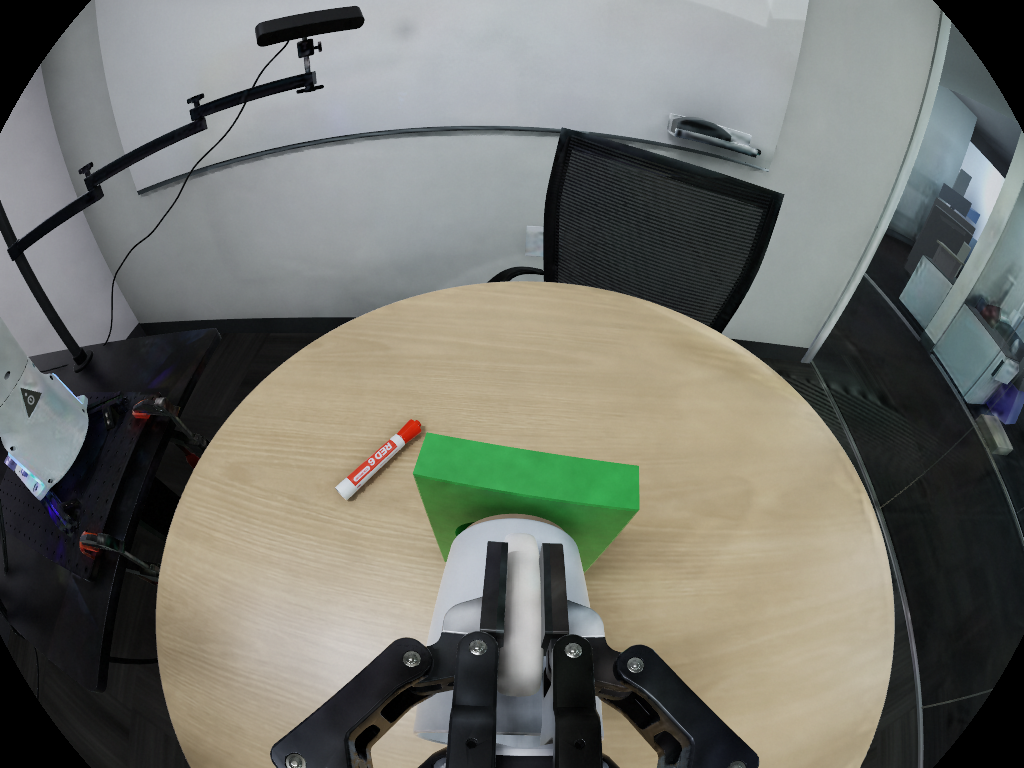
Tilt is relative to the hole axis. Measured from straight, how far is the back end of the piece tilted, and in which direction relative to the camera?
16.8°, toward the camera
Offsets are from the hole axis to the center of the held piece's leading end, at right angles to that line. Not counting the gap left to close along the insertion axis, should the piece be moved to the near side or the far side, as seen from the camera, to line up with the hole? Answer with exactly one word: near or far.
far
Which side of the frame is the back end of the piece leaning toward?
Right
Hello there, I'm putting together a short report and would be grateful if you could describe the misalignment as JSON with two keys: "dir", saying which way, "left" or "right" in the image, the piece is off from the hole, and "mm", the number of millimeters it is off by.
{"dir": "right", "mm": 2.1}
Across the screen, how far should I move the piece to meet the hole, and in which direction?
2.1 mm to the left
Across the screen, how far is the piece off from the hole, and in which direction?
2.1 mm to the right
